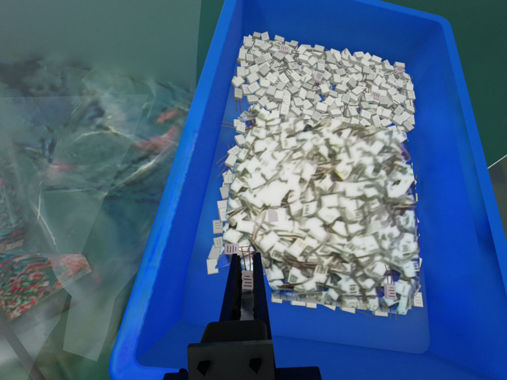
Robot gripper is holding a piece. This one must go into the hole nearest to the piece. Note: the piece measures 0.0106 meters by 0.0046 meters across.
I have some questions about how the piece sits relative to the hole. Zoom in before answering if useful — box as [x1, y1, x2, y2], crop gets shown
[200, 210, 300, 310]
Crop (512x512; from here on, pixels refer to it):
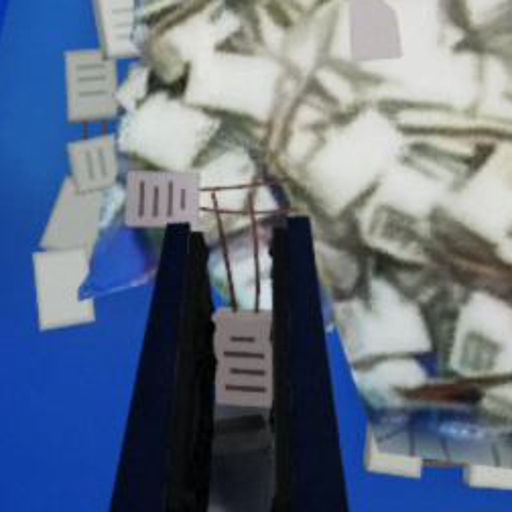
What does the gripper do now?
Swing the piece's back end 10° farther from the camera, pivoting on its leading end. Roll it 23° counterclockwise, as seen from its back end. Shift the piece 4.2 mm left and 1.6 mm closer to the camera. Then slide it straight in.
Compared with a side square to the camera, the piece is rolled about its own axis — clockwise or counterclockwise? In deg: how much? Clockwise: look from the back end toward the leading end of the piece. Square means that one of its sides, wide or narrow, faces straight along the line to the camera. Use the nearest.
Clockwise, 17°
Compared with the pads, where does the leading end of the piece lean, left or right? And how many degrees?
0°
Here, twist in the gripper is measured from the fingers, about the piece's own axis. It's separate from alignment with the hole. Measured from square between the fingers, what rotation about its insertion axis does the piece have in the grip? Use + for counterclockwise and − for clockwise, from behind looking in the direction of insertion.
-13°
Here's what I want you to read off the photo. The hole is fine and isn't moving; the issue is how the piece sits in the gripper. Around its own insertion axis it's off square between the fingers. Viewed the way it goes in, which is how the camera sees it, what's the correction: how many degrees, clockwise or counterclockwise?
13 degrees counterclockwise
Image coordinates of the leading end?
x=250, y=400
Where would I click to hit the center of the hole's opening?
x=225, y=426
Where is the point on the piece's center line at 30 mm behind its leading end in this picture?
x=239, y=219
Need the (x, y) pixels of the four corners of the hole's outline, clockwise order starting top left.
x=184, y=423, x=262, y=413, x=268, y=428, x=187, y=438
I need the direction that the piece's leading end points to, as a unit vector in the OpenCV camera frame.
[0.06, 1.00, 0.07]
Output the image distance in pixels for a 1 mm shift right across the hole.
6.3
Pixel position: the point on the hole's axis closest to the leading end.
x=224, y=406
